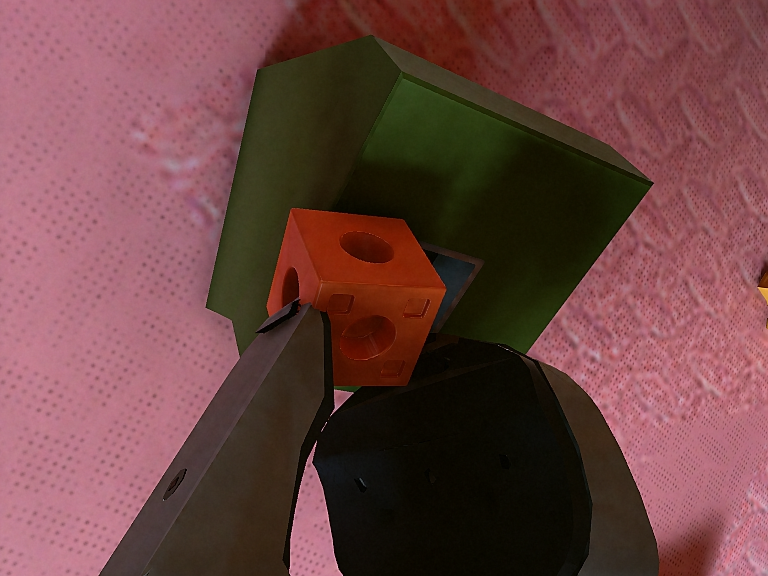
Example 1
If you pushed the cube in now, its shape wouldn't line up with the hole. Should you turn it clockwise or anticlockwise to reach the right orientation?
Turn it clockwise.

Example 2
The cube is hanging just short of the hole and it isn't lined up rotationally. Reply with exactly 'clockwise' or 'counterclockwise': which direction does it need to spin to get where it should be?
clockwise

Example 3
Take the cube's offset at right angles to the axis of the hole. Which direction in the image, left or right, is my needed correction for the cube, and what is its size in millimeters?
Right, 6.5 mm

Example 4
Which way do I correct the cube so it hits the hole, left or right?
right

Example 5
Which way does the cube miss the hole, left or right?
left

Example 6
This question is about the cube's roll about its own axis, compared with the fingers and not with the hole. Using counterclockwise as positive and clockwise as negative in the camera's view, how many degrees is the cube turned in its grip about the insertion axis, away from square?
+11°

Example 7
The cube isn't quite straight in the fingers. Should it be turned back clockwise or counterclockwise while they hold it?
It should be turned back clockwise, 11 degrees.

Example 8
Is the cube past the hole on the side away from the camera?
No
